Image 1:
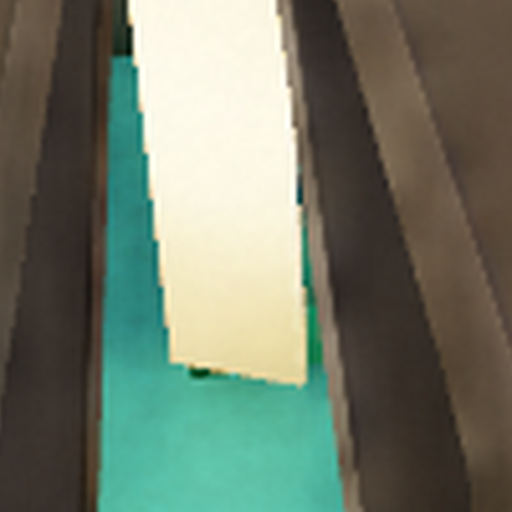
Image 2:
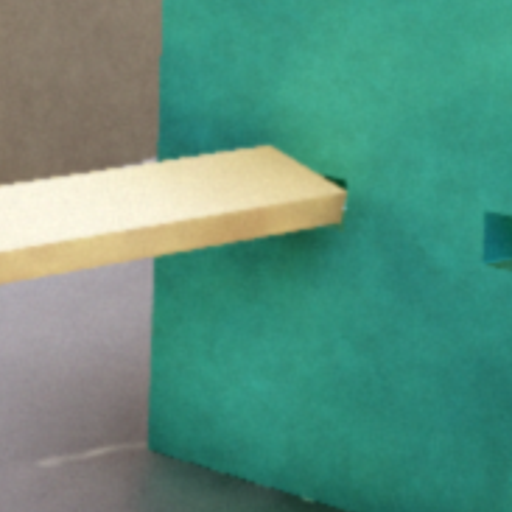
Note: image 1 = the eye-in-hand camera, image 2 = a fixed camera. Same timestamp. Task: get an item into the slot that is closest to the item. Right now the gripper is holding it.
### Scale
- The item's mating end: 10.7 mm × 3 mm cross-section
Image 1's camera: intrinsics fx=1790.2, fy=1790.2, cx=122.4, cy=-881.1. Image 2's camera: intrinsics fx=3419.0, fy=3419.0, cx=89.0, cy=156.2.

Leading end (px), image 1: [239, 357]
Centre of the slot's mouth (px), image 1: [263, 340]
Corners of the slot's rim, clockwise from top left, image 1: [184, 320], [333, 302], [343, 361], [190, 379]
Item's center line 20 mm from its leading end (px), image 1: [226, 190]
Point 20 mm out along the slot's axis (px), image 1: [247, 174]
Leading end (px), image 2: [307, 183]
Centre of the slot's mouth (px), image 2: [294, 194]
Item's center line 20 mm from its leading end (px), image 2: [145, 209]
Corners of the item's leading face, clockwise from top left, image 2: [270, 144], [352, 191], [345, 222], [263, 175]
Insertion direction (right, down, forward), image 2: [0.72, -0.11, 0.68]
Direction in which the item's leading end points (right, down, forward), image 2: [0.73, -0.11, 0.67]
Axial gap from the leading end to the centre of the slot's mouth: 0.6 mm
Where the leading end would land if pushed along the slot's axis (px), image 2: [311, 182]
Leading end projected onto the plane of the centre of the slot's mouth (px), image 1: [240, 362]
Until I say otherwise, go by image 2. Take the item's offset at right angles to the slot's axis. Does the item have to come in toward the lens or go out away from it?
out
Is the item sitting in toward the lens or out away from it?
in
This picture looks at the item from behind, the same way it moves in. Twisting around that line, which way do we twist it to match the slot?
Counterclockwise.
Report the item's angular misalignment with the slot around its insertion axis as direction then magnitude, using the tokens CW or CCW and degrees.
CW 14
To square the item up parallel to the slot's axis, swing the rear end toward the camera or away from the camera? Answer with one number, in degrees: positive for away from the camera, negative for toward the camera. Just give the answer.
-1
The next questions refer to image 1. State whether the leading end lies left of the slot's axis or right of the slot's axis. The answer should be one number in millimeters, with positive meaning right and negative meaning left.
-2.0
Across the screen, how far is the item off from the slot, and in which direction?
2.0 mm to the left
